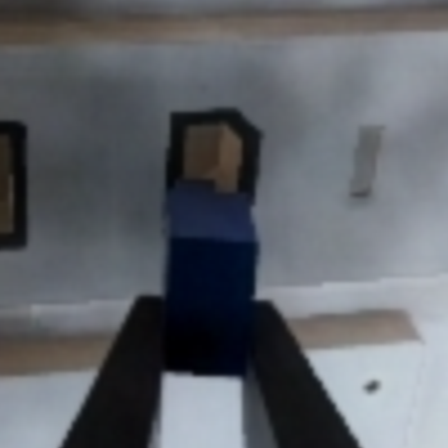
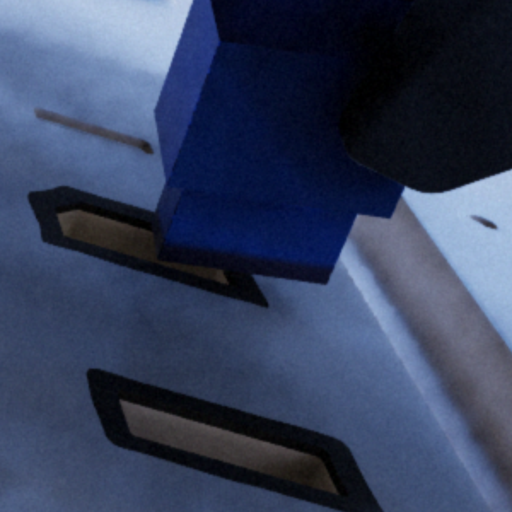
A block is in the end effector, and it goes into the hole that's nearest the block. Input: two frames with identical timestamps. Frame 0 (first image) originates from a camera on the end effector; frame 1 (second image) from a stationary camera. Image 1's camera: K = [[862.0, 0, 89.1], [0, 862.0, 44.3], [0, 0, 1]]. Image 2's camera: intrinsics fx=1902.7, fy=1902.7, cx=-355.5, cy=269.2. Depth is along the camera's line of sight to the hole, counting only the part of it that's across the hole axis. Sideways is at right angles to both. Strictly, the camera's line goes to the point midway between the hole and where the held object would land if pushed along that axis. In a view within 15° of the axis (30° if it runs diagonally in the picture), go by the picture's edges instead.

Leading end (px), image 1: (200, 225)
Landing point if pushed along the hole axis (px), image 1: (195, 215)
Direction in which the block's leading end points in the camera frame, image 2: [-0.10, 0.75, 0.65]
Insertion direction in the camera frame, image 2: [-0.29, 0.84, 0.46]
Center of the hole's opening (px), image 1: (212, 172)
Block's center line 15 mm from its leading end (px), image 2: (284, 125)
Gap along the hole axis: 3 mm
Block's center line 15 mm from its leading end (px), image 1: (204, 268)
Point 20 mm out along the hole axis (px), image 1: (248, 245)
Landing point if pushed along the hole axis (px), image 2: (223, 272)
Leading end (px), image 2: (236, 246)

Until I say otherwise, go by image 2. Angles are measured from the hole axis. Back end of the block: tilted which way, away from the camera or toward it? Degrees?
Toward the camera, 15.5°

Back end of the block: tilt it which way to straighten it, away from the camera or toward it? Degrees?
Away from the camera, 15.5°

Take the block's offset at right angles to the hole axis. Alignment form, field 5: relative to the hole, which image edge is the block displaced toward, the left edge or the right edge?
Right edge

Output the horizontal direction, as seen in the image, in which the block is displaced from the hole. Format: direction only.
right

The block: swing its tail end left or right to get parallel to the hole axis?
Right

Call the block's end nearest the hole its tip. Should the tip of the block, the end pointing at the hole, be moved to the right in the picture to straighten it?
No
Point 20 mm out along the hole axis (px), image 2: (227, 61)
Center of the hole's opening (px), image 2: (142, 239)

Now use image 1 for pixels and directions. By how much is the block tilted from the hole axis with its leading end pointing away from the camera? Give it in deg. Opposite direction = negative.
+14.5

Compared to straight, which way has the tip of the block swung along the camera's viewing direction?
Away from the camera

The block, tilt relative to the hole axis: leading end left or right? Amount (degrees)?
7.1° right
